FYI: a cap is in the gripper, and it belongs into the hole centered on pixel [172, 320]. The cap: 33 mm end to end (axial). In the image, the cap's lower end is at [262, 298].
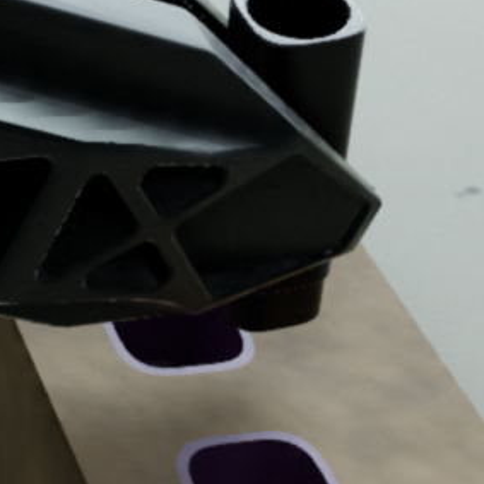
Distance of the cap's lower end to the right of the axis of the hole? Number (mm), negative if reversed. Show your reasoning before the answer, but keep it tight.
Bottom at [262, 298], hole at [172, 320]
Gap along the axis ≈ 7.7 mm
Pushed straight in, it lands at [245, 359]
Its miss has a component of 80.9 px right
Scale that way ≈ 10.42 px/mm
Offset = 80.9 / 10.42 = 7.8 mm
Answer: 7.8
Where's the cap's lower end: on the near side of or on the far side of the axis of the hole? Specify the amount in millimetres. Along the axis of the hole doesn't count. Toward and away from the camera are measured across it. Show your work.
Bottom at [262, 298], hole at [172, 320]
Gap along the axis ≈ 7.7 mm
Pushed straight in, it lands at [245, 359]
Its miss has a component of 16.3 px to the near side
Scale that way ≈ 6.51 px/mm
Offset = 16.3 / 6.51 = 2.5 mm
Answer: Near side, 2.5 mm
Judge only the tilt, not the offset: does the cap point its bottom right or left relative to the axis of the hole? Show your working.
Bottom at [262, 298]
30 mm back along its center line: [295, 37]
If it were straight, that would be at [335, 36]
The difference has a component of 38.5 px left
At about 11.6 px/mm, that's 38.5 / 11.6 = 3.3 mm
Its top leans asin(3.3 / 30) = 6° that way, so its bottom points right
Answer: Right
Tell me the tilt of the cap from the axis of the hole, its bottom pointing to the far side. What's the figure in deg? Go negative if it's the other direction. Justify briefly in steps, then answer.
If it were straight, the cap would be seen about 53° from end-on
It's seen about 49° from end-on
Its top leans 53 - 49 = 4° to the near side, so its bottom points to the far side
Answer: 4
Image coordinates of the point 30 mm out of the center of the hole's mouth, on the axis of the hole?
[235, 70]
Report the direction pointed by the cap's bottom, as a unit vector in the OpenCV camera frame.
[0.00, 0.87, 0.49]
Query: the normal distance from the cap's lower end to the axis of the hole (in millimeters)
8.2 mm
